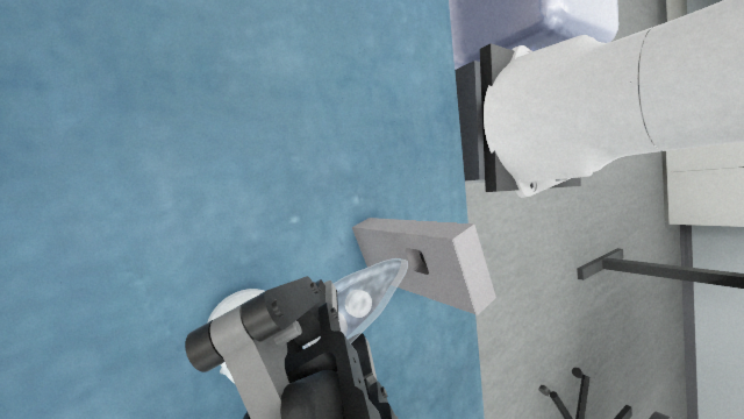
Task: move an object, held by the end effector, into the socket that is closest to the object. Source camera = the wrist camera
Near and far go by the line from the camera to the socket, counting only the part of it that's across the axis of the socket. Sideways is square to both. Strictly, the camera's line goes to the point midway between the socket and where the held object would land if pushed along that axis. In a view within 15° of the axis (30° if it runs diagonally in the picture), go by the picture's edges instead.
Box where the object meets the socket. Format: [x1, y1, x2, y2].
[330, 210, 450, 330]
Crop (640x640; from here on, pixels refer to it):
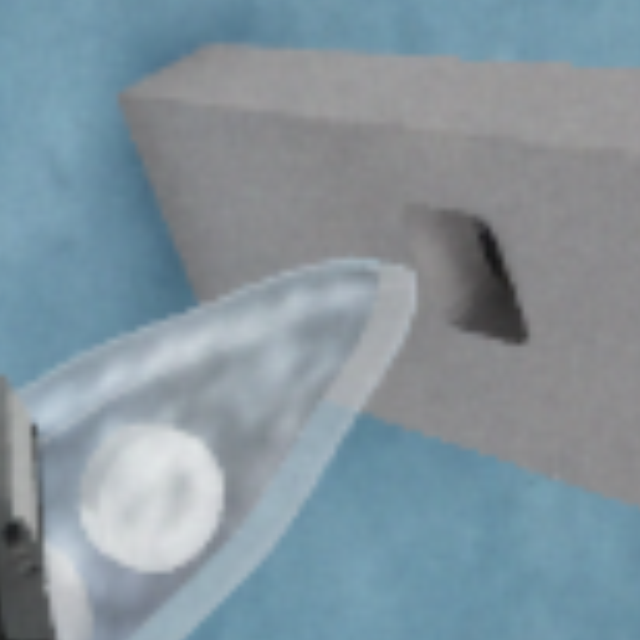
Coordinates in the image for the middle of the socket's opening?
[463, 272]
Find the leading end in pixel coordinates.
[391, 270]
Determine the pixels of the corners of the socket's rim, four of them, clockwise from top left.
[395, 200], [488, 216], [534, 348], [440, 324]
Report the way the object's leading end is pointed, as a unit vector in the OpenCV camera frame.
[0.74, -0.51, 0.44]
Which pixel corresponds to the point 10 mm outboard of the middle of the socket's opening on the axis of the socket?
[409, 310]
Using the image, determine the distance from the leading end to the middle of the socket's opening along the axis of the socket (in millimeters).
8.7 mm
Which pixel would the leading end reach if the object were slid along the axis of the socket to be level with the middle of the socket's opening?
[439, 238]
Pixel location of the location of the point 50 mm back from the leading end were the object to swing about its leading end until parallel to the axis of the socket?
[80, 478]
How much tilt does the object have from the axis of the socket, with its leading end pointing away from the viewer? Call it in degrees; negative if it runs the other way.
-4
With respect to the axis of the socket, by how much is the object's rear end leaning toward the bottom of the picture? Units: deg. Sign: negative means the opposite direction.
5
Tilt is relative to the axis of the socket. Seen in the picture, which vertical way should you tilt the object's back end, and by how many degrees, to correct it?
Up, 5°
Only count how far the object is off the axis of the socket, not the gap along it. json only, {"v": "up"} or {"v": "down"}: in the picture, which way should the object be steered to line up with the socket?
{"v": "down"}
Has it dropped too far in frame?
No
